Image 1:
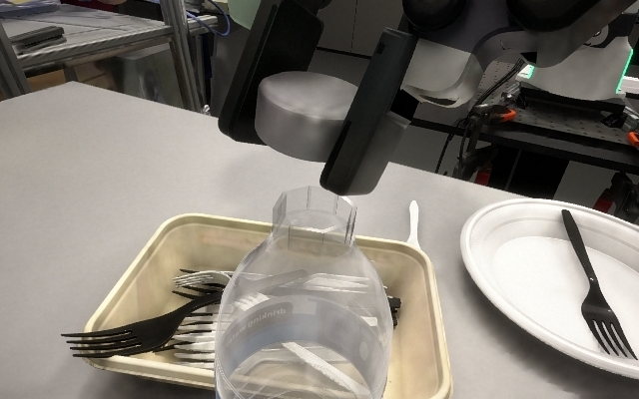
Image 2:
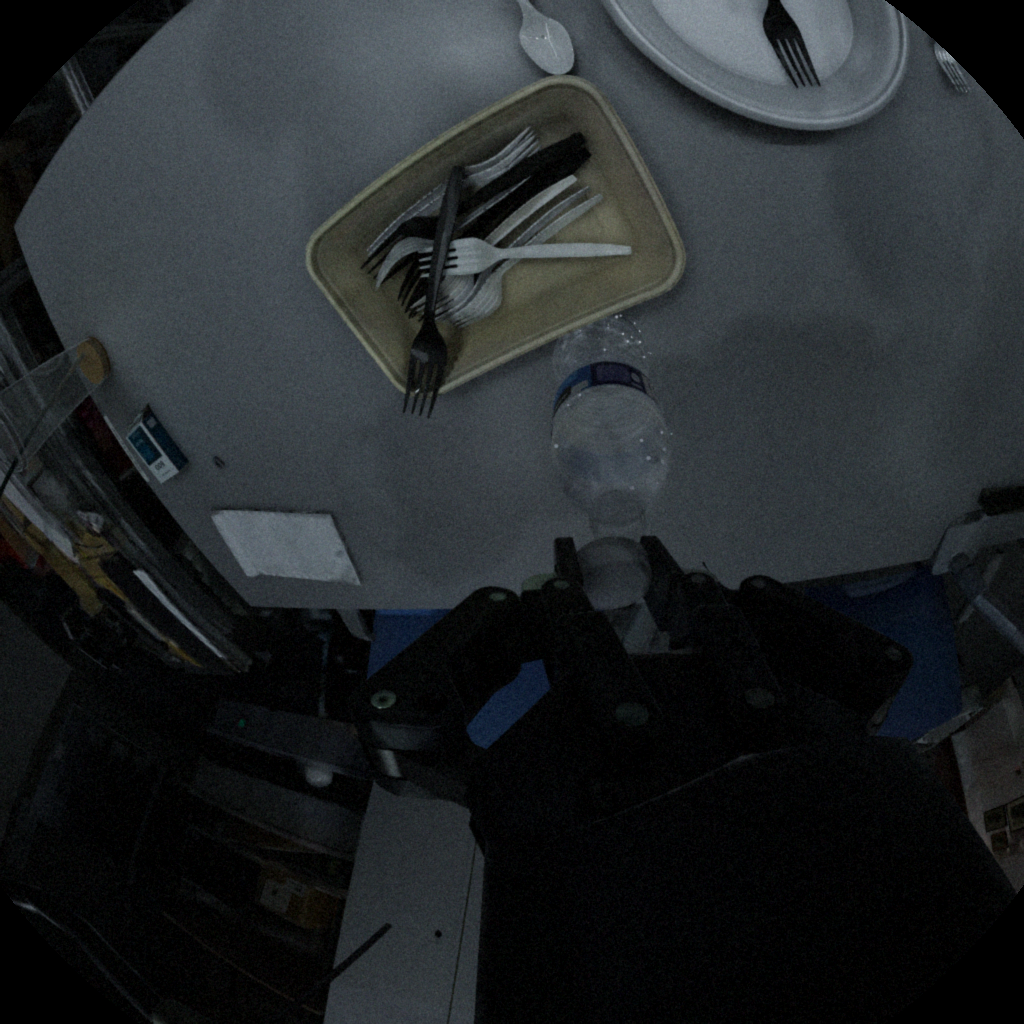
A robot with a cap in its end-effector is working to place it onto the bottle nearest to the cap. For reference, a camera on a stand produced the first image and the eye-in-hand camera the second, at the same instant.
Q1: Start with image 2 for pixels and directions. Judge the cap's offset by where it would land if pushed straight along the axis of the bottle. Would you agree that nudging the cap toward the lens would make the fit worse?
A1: Yes
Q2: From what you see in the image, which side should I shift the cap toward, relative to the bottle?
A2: The right
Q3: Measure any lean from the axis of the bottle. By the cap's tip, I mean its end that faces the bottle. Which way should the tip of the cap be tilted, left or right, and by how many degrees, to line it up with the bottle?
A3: Right, 6 degrees
